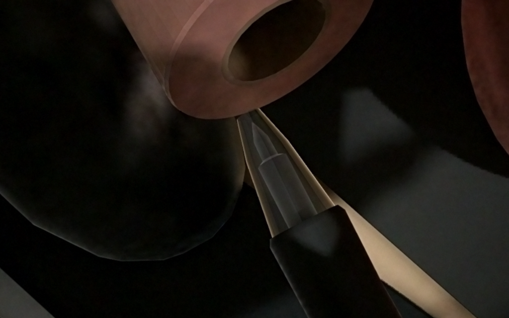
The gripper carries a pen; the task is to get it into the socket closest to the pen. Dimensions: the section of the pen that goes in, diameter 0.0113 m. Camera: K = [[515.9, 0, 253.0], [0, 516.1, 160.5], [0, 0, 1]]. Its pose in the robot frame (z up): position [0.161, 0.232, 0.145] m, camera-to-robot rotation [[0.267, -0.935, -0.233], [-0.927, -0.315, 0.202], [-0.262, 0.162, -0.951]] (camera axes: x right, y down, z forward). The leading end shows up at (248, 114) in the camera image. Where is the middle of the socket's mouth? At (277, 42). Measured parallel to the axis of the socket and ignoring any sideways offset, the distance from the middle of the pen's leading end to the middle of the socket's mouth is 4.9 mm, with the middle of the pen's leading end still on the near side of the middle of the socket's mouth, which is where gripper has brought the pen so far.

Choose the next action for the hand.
Tilt the pen's rear end 6° right and 8° towards the camera, pivoting on its leading end. Move the pen 0.90 cm right and 0.34 cm towards the camera. Then guide it straight in.
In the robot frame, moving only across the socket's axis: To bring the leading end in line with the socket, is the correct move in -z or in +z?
+z
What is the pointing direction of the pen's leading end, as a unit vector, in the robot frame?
[0.66, 0.73, -0.20]
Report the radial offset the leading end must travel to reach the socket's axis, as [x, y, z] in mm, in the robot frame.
[8.1, -5.0, 1.3]
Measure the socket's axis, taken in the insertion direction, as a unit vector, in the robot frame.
[0.54, 0.78, -0.32]
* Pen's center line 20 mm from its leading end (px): (314, 242)
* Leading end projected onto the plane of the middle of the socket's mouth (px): (231, 88)
